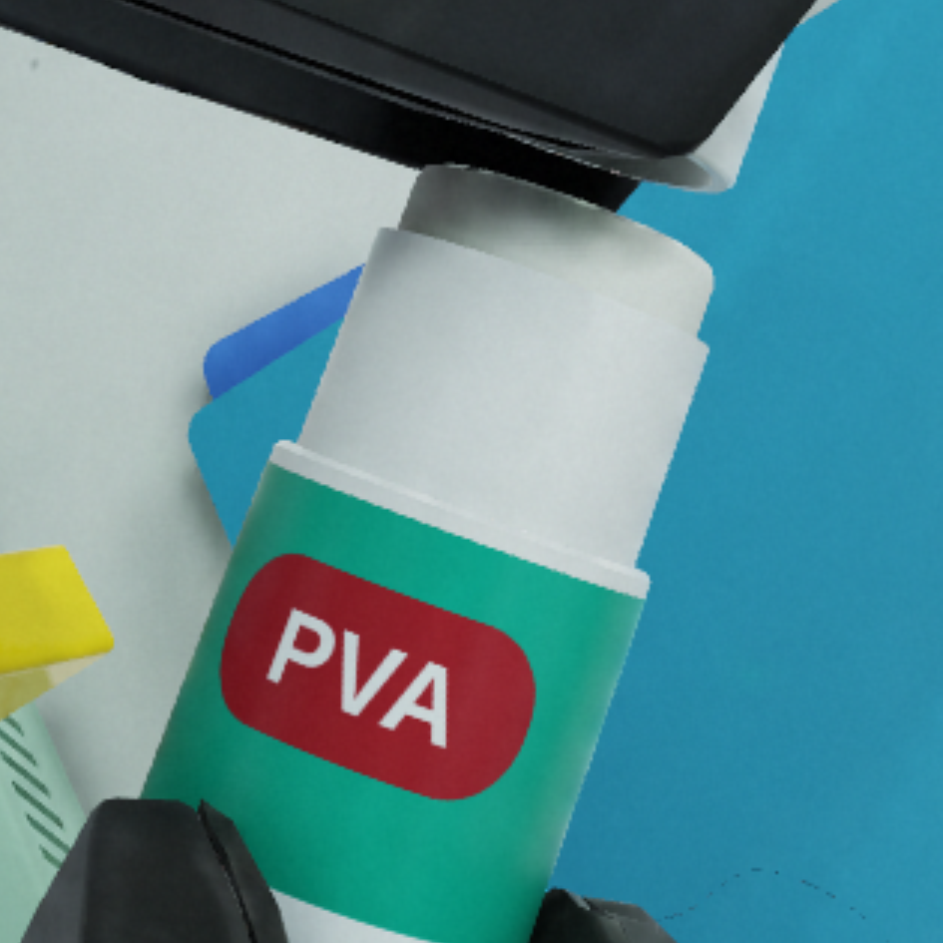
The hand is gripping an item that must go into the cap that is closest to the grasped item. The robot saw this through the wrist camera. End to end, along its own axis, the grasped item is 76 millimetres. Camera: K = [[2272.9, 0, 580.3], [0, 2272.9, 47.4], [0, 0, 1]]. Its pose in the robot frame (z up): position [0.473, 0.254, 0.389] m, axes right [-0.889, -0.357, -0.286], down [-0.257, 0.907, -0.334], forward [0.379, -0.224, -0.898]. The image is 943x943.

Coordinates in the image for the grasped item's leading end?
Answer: (570, 214)

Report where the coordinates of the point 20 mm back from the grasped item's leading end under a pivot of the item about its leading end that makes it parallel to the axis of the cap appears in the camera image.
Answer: (426, 603)

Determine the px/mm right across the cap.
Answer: 20.1

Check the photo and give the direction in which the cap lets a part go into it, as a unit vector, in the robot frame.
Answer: [0.00, -1.00, 0.04]

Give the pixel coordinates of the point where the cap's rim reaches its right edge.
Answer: (713, 183)

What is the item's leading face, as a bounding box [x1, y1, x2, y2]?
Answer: [422, 156, 720, 270]

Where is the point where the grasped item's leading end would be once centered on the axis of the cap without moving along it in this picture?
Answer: (518, 193)

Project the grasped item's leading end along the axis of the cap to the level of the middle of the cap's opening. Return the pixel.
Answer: (597, 142)

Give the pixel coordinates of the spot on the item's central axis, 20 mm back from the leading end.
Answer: (429, 604)

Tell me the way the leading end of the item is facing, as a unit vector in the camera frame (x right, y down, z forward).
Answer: [0.34, -0.92, 0.19]

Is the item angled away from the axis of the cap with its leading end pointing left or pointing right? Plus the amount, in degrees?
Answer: 0 degrees

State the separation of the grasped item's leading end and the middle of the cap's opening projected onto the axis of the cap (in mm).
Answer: 3.9

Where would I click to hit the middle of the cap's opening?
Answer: (545, 121)

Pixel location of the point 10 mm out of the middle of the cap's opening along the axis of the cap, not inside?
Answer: (474, 310)

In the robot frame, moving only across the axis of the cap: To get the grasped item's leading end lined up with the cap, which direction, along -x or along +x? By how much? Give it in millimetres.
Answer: 2.4 mm +x

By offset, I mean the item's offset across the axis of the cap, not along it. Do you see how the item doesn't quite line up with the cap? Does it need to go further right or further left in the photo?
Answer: It needs to go further left.

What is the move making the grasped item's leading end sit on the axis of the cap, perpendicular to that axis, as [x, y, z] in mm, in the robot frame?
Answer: [2.4, 0.1, 1.5]
